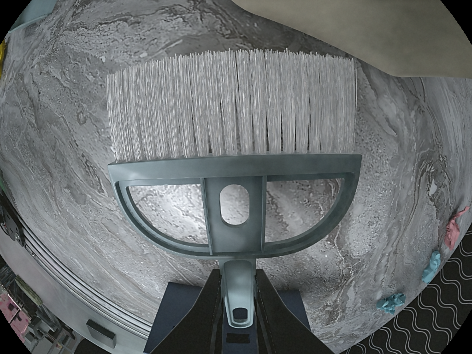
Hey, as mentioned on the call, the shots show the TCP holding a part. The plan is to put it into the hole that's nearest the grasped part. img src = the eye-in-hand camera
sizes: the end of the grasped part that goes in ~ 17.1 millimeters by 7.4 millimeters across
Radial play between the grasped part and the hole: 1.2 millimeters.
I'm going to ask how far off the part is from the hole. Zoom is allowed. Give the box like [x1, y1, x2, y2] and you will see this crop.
[190, 254, 290, 354]
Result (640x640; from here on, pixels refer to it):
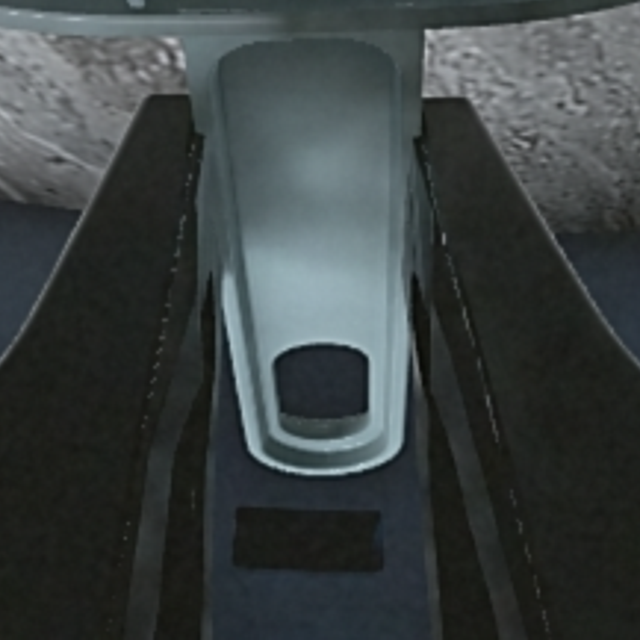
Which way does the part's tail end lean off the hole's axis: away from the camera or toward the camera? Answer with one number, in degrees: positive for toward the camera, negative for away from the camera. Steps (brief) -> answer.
If it were straight, the part would be seen about 27° from end-on
It's seen about 25° from end-on
Its tail end leans 27 - 25 = 2° toward the camera, so its leading end points away from the camera
Answer: 2
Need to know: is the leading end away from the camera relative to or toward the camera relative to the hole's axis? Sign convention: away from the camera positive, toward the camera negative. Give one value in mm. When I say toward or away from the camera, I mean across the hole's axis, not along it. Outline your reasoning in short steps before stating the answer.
Leading end at (327, 450), hole at (308, 540)
Gap along the axis ≈ 25.6 mm
Pushed straight in, it lands at (309, 528)
Its miss has a component of 11.4 px away from the camera
Scale that way ≈ 6.31 px/mm
Offset = 11.4 / 6.31 = 1.8 mm
Answer: 1.8
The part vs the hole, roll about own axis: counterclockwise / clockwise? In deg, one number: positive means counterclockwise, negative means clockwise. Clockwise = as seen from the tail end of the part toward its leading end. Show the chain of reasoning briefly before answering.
Across its leading end, its midline runs from (285, 451) to (369, 448)
Matched to the hole, that would run from (285, 450) to (369, 448)
So it's rolled about 1° counterclockwise
Answer: 1
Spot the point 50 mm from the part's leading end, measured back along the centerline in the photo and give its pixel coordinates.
(306, 215)
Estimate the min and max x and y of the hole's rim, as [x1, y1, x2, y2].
[231, 506, 384, 572]
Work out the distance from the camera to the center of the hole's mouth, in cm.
17.4 cm
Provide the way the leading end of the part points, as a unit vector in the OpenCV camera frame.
[0.05, 0.94, 0.33]
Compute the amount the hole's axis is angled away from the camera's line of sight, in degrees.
23°
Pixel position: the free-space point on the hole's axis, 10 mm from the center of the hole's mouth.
(315, 512)
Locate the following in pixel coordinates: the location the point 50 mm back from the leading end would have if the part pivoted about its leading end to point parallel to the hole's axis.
(380, 202)
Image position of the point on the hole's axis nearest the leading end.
(327, 462)
